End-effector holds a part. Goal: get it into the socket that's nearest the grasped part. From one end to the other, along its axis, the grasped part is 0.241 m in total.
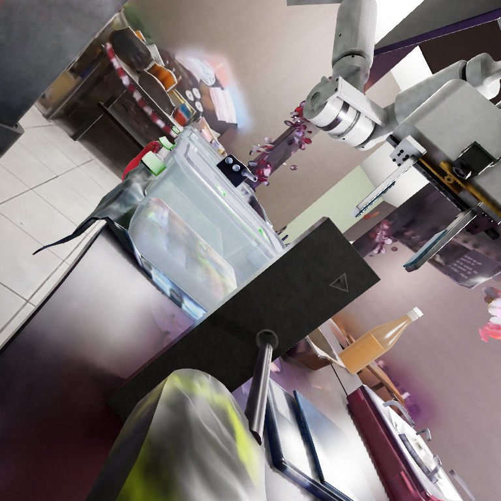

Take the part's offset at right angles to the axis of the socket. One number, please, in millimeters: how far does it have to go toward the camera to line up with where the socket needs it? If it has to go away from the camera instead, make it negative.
+5 mm
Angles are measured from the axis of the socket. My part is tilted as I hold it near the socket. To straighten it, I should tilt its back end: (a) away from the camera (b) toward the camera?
a
